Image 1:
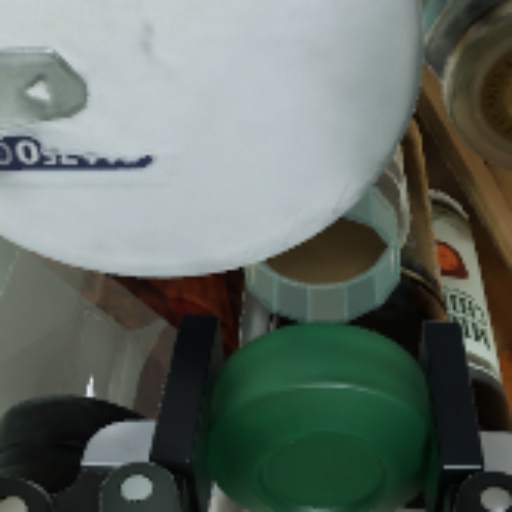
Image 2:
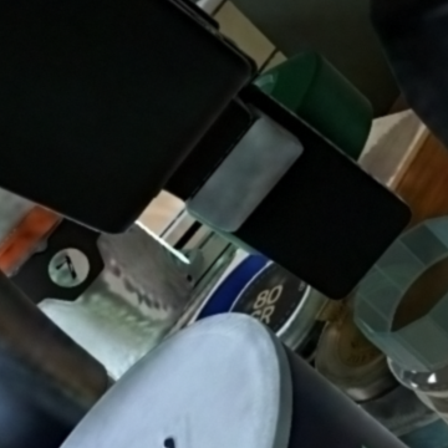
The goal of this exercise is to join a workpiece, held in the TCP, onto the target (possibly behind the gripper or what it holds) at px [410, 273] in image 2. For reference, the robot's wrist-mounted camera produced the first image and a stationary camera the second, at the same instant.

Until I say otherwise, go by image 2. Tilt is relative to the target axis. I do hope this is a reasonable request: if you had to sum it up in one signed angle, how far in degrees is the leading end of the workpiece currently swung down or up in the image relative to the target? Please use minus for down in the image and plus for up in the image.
+5°
